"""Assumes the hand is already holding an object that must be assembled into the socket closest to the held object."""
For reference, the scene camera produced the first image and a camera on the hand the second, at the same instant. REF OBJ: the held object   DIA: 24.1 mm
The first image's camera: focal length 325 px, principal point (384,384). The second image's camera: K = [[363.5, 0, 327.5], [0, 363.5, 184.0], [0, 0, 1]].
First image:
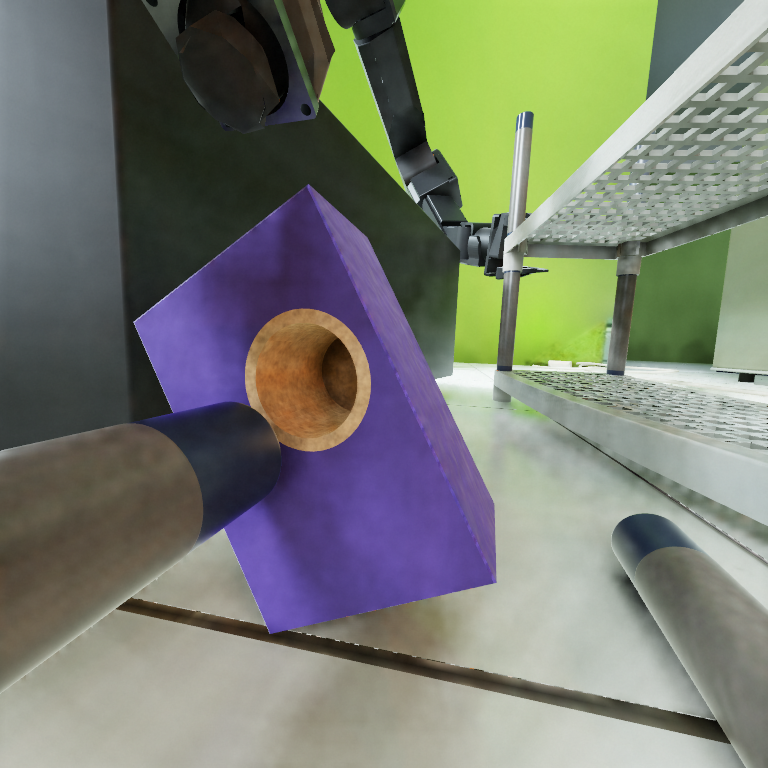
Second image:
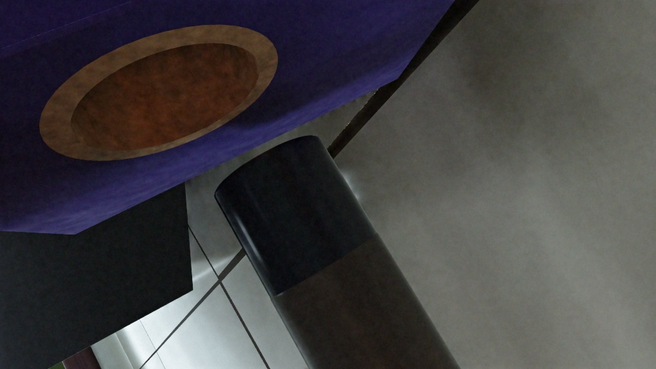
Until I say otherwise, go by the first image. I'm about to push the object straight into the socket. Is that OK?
Not yet. Swing the object's back end 3.1 degrees away from the viewer, pivoting on its leading end. Shift the object 11.6 mm toward the top of the picture and 14.7 mm toward the viewer. Then guide it straight in.
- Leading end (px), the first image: (235,453)
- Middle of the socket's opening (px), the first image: (303,381)
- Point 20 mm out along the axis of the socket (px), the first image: (246,391)
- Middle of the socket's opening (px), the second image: (176,104)
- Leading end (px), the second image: (268,167)
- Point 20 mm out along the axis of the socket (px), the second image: (235,217)
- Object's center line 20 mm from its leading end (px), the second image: (318,254)
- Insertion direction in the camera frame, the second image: [-0.48, -0.87, 0.08]
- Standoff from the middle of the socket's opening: 12.3 mm
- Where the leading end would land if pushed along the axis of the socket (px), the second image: (240,115)
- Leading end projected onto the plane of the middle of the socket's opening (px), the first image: (270,439)
